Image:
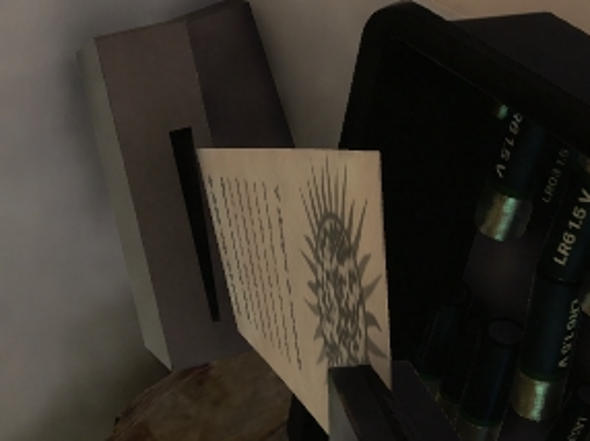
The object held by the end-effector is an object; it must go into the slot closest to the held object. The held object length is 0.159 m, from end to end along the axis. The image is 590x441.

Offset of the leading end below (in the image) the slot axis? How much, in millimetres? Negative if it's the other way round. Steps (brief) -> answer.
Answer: Leading end at (218, 241), slot at (194, 227)
Gap along the axis ≈ 15.4 mm
Pushed straight in, it lands at (205, 237)
Its miss has a component of 10.0 px down in the image
Scale that way ≈ 3.46 px/mm
Offset = 10.0 / 3.46 = 2.9 mm
So: 2.9

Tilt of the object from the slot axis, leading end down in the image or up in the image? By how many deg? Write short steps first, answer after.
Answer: Leading end at (218, 241)
50 mm back along its center line: (250, 259)
If it were straight, that would be at (268, 256)
The difference has a component of 2.9 px down in the image
At about 4.28 px/mm, that's 2.9 / 4.28 = 0.7 mm
Its rear end leans asin(0.7 / 50) = 1° that way, so its leading end points up in the image
So: up, 1°

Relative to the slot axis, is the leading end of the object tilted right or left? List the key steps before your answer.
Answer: Leading end at (218, 241)
50 mm back along its center line: (250, 259)
If it were straight, that would be at (268, 256)
The difference has a component of 18.0 px left
At about 4.17 px/mm, that's 18.0 / 4.17 = 4.3 mm
Its rear end leans asin(4.3 / 50) = 5° that way, so its leading end points right
So: right

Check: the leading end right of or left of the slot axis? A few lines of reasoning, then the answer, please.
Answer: Leading end at (218, 241), slot at (194, 227)
Gap along the axis ≈ 15.4 mm
Pushed straight in, it lands at (205, 237)
Its miss has a component of 11.0 px right
Scale that way ≈ 3.38 px/mm
Offset = 11.0 / 3.38 = 3.3 mm
So: right

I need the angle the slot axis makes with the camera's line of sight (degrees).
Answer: 13°

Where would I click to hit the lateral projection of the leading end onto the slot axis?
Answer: (206, 230)
